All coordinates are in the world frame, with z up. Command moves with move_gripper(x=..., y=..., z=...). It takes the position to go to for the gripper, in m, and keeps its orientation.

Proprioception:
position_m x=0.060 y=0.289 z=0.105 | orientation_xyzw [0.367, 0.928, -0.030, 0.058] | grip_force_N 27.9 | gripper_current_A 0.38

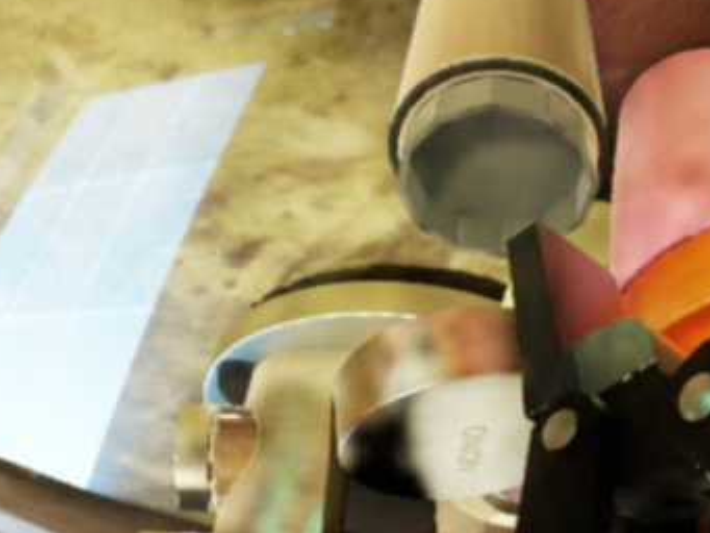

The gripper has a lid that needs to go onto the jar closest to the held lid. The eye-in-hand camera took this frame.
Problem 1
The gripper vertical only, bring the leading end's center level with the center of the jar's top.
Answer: move_gripper(x=0.060, y=0.289, z=0.073)
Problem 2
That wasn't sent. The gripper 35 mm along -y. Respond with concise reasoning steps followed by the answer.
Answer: Now at x=0.060 y=0.289 z=0.105
Move by x=0.000 y=-0.035 z=0.000
x: 0.060 + 0.000 = 0.060
y: 0.289 - 0.035 = 0.254
z: 0.105 + 0.000 = 0.105
Final answer: move_gripper(x=0.060, y=0.254, z=0.105)
